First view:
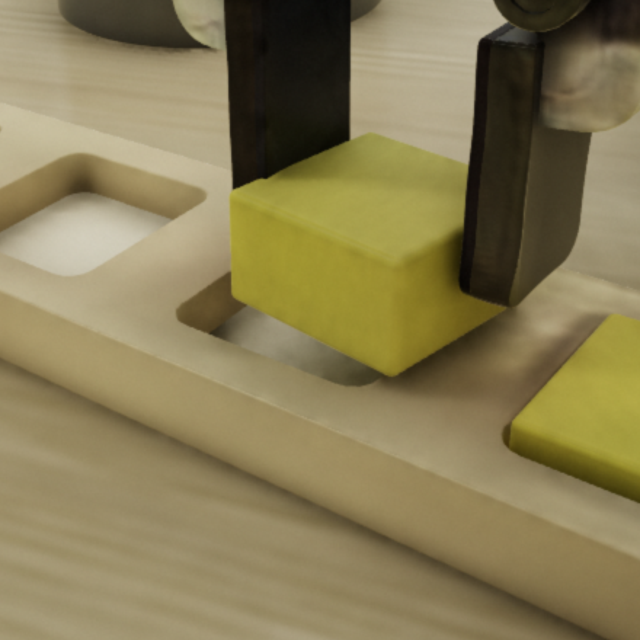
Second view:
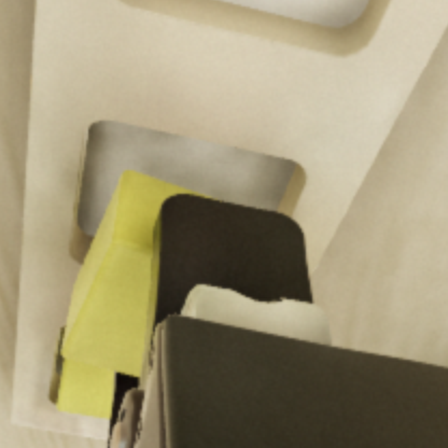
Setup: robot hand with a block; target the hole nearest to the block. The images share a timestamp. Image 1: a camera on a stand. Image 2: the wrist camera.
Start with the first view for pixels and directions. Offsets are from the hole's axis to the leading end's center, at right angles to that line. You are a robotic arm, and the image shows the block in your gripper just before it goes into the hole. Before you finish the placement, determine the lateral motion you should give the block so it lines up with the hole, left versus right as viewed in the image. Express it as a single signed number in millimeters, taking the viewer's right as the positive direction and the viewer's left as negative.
-7 mm
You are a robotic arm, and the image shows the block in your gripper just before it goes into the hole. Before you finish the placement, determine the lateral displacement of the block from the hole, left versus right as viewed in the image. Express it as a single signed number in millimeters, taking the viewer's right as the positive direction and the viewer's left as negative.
+7 mm
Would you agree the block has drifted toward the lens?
Yes
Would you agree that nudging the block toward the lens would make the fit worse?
Yes
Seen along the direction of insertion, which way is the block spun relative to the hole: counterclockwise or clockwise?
It's spun clockwise.
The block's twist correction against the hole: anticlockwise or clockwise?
The twist correction is anticlockwise.
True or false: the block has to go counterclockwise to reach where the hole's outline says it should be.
True.
